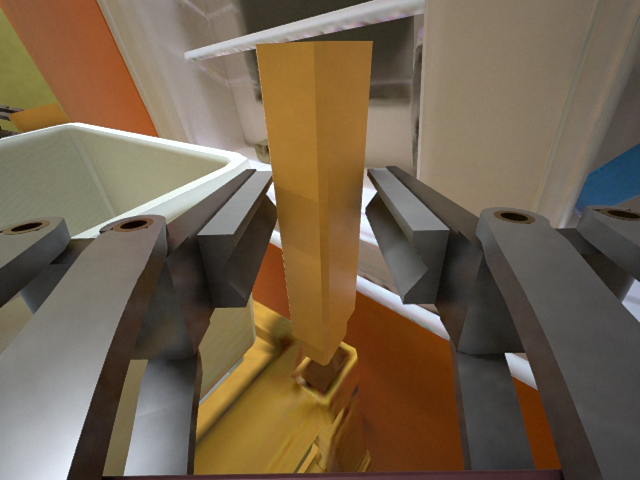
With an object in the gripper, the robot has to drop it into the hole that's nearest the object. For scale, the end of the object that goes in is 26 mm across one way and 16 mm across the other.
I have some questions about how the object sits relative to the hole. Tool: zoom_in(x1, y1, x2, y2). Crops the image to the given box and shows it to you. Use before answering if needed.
zoom_in(170, 200, 410, 440)
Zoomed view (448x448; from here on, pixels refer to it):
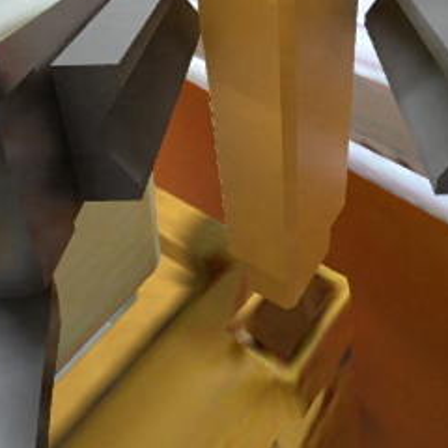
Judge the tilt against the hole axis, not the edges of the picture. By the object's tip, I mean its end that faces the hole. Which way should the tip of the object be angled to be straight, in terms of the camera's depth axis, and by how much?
Toward the camera, 2.1°
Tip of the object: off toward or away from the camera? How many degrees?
Away, 2.1°
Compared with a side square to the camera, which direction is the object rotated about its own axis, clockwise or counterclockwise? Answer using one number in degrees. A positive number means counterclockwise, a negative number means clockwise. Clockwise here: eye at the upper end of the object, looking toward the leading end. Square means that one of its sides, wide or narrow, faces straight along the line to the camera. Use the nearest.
-30.7
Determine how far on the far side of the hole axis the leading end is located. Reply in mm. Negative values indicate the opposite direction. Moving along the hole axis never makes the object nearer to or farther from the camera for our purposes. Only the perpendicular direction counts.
+5.2
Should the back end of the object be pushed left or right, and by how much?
Left, 6.9°
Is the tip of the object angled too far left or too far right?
Too far left
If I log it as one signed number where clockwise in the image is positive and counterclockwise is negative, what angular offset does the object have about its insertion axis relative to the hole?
-7.1°
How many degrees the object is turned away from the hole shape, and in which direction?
7.1° counterclockwise
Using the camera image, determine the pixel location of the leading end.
[289, 265]
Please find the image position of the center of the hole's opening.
[287, 306]
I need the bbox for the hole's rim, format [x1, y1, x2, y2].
[238, 261, 334, 358]
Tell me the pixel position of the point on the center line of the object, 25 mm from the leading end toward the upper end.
[288, 210]
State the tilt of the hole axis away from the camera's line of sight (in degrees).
32.8
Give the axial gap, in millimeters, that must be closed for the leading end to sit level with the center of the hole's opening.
12.2 mm
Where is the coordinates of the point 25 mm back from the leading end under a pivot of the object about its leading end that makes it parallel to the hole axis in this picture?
[277, 210]
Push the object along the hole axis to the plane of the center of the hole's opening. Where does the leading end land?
[295, 288]
